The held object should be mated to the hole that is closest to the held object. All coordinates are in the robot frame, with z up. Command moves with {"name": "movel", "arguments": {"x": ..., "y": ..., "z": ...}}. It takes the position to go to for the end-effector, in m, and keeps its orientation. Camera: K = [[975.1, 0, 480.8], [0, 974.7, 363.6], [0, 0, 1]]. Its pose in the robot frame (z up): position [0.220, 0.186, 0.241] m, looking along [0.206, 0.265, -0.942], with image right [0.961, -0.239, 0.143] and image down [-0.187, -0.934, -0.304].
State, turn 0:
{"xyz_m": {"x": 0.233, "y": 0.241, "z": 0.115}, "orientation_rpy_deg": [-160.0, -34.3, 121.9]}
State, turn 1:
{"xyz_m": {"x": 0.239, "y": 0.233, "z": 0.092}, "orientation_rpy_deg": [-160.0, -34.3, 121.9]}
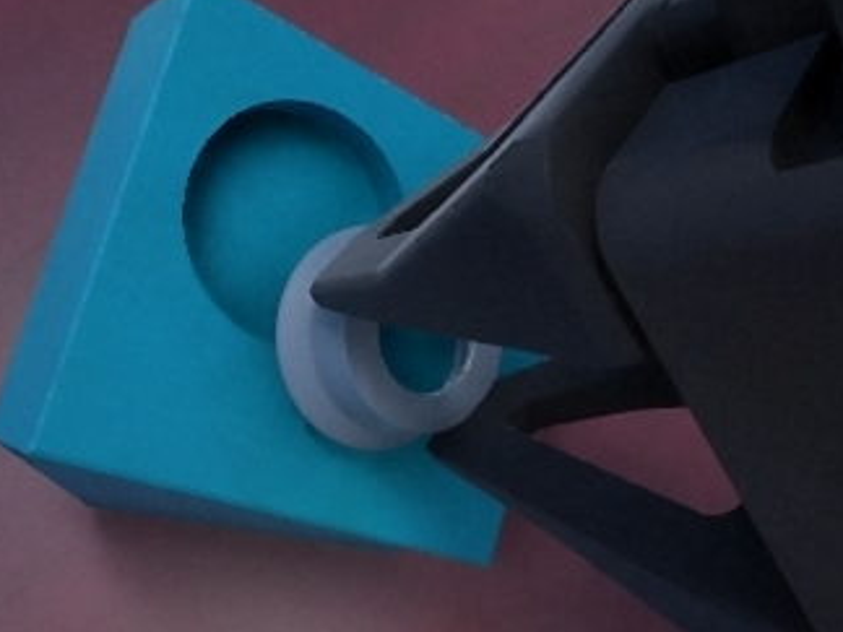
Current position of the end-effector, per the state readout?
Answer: {"x": 0.239, "y": 0.233, "z": 0.092}
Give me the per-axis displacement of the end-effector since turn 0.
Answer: {"x": 0.006, "y": -0.008, "z": -0.023}
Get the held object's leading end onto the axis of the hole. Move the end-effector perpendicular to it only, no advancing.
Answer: {"name": "movel", "arguments": {"x": 0.232, "y": 0.250, "z": 0.104}}
